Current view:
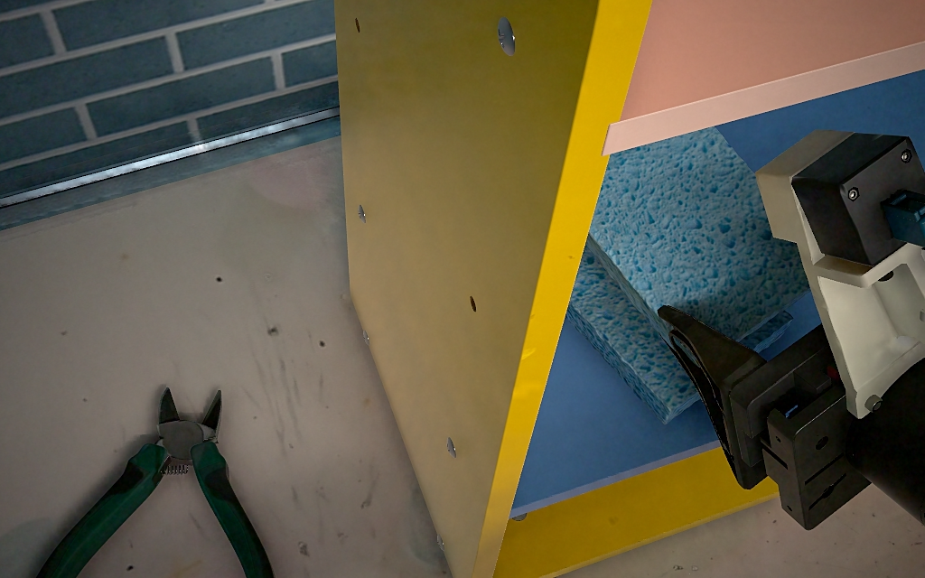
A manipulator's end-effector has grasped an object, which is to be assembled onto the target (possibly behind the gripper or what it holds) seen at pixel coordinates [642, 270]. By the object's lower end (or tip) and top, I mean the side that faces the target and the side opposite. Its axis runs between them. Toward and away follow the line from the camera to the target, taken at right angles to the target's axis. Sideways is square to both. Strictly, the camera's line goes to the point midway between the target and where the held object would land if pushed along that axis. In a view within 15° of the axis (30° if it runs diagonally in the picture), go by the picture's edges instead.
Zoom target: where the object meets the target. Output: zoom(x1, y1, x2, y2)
zoom(410, 0, 890, 480)
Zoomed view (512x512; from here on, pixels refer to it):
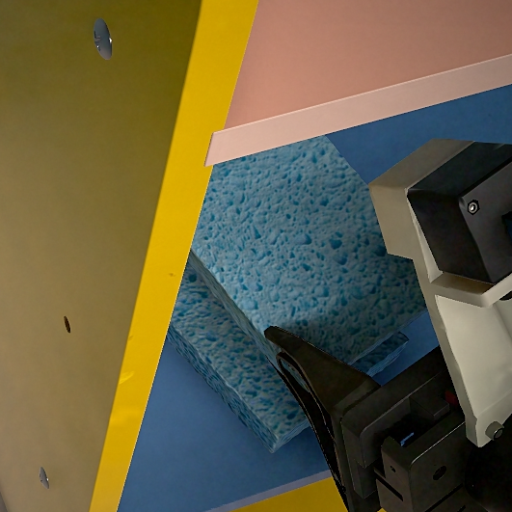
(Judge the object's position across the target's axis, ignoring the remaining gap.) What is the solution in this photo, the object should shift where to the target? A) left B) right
A
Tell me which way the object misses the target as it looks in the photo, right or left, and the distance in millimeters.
Right, 4.4 millimeters
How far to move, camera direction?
7.3 mm toward the camera.
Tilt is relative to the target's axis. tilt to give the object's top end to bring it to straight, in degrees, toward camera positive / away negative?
-10°
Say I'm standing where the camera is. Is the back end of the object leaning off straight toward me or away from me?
Toward
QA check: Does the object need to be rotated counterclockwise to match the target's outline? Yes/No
Yes
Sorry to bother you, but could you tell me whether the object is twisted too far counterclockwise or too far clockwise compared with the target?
Clockwise
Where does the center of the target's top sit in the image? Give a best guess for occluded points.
[248, 288]
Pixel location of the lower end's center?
[278, 236]
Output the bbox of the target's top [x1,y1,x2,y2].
[90, 154, 410, 441]
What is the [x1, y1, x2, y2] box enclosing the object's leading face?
[116, 83, 446, 404]
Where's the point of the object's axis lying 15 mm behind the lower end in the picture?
[285, 222]
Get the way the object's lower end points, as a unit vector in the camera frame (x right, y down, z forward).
[0.00, 0.33, 0.94]
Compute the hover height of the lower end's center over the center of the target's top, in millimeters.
33.1 mm
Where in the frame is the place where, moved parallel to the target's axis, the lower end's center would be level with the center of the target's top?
[262, 278]
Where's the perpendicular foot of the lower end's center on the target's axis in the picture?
[263, 247]
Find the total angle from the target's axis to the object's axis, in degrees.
11 degrees
